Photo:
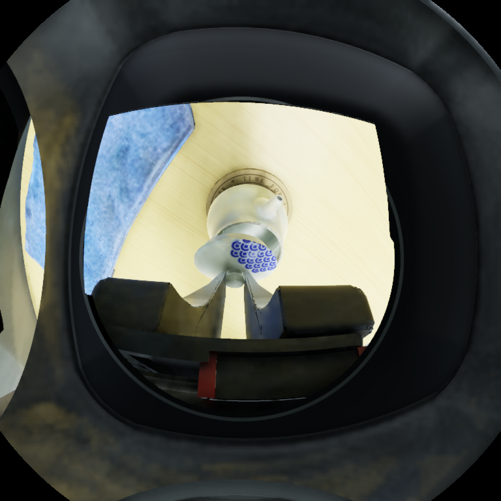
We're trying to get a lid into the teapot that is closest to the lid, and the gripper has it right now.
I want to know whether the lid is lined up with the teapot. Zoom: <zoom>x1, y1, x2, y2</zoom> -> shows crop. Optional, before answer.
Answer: <zoom>150, 180, 320, 350</zoom>
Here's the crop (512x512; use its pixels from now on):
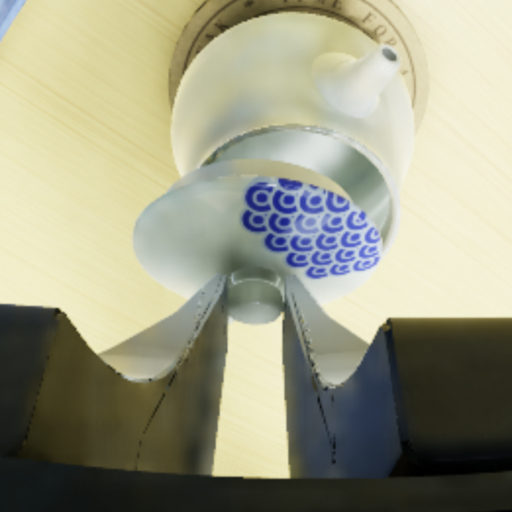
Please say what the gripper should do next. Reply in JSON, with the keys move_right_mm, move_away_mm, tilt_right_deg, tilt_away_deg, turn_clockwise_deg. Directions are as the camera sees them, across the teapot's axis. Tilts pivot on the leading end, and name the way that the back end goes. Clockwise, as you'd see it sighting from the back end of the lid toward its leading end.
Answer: {"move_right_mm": 9.5, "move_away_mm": 9.3, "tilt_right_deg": 0, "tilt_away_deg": -18, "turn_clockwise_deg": 0}
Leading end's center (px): (258, 218)
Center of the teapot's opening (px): (292, 220)
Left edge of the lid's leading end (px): (161, 215)
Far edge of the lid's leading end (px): (258, 267)
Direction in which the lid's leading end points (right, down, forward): [0.00, -0.82, 0.58]
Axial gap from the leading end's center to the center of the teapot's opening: 0.012 m
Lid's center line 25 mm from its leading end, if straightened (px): (253, 283)
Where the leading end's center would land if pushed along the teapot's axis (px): (260, 193)
